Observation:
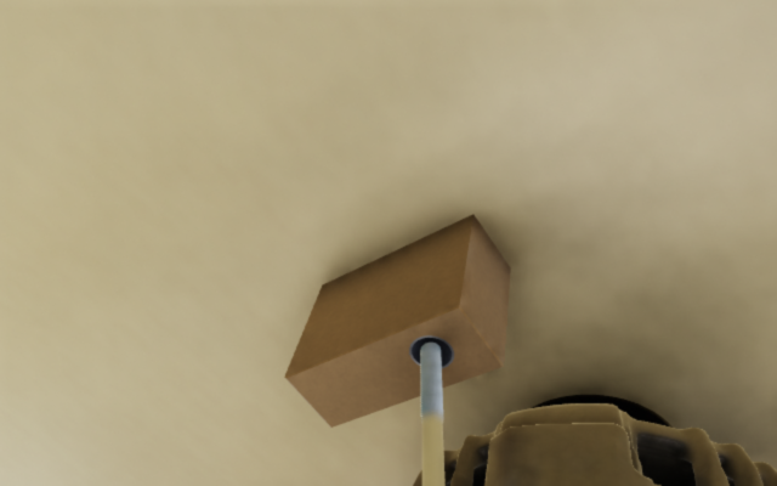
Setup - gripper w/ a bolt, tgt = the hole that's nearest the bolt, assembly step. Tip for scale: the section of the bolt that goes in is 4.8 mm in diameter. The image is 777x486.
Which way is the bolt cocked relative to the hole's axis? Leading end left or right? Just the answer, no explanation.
left

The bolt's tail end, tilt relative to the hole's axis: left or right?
right

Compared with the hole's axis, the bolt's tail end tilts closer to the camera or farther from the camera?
closer

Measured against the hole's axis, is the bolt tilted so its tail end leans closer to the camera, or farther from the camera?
closer

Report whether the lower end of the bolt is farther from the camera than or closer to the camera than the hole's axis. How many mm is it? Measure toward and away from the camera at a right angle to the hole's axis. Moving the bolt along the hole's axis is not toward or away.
2.1 mm closer

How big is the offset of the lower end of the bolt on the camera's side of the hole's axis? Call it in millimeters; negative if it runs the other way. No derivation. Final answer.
+2.1

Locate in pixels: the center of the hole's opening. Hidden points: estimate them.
[431, 353]

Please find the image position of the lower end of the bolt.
[430, 348]

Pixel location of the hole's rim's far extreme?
[428, 367]

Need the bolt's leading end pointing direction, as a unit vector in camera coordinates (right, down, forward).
[0.04, -0.49, 0.87]

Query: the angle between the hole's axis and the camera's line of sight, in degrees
43

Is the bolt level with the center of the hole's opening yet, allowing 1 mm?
yes

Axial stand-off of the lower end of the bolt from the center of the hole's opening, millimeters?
0.8 mm

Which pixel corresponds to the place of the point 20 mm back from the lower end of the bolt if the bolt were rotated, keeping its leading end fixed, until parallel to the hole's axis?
[418, 411]

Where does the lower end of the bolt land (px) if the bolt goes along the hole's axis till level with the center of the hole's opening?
[431, 346]
